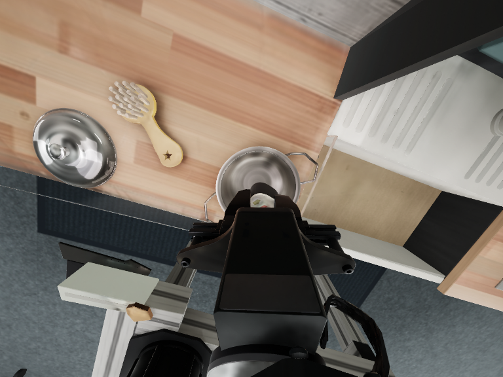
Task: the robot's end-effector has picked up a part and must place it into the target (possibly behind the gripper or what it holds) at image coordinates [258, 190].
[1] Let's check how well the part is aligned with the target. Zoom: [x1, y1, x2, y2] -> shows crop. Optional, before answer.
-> [200, 140, 330, 270]
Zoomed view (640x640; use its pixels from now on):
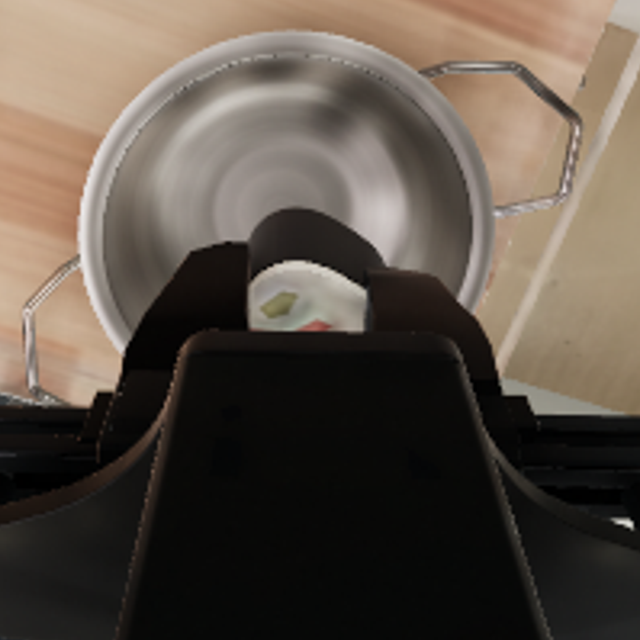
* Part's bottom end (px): (299, 281)
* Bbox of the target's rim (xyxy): [102, 57, 473, 412]
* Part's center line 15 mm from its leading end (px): (300, 326)
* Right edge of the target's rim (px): (472, 201)
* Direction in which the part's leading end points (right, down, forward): [0.05, -0.50, 0.86]
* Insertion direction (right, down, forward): [-0.03, -0.29, 0.96]
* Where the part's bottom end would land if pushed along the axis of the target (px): (291, 247)
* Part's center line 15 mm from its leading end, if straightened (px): (306, 309)

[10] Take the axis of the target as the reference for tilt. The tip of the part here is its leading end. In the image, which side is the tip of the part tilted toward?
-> Right

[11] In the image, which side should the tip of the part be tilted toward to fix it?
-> Left

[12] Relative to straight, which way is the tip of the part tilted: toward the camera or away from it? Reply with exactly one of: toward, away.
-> toward

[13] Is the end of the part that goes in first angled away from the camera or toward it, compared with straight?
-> toward
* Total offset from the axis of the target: 1 mm
